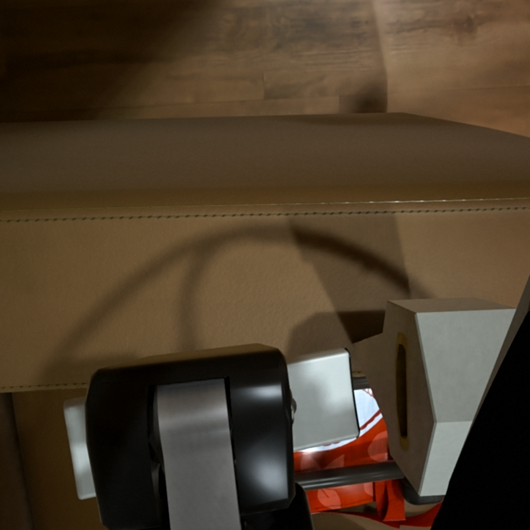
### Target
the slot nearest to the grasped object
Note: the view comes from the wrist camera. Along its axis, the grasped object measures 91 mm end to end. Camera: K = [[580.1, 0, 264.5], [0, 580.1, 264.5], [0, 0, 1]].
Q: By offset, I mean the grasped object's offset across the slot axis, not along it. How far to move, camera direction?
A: 21.3 mm away from the camera.

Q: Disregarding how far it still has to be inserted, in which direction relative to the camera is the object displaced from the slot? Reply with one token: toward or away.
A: toward

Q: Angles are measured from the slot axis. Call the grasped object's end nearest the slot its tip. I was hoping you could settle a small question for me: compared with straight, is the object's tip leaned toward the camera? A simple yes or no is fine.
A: No

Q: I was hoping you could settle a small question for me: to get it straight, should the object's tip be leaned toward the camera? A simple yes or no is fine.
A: Yes

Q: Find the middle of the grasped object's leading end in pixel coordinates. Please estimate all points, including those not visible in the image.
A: (352, 391)

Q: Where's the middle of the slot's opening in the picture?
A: (401, 390)

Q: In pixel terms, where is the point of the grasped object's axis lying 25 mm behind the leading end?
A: (279, 406)

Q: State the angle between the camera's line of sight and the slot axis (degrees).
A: 75

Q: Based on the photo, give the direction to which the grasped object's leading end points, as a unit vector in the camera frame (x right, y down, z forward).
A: [0.97, -0.15, 0.20]

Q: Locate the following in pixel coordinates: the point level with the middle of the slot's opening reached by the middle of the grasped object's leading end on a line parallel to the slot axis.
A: (418, 388)

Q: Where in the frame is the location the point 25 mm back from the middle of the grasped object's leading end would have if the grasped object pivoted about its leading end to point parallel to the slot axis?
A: (277, 395)
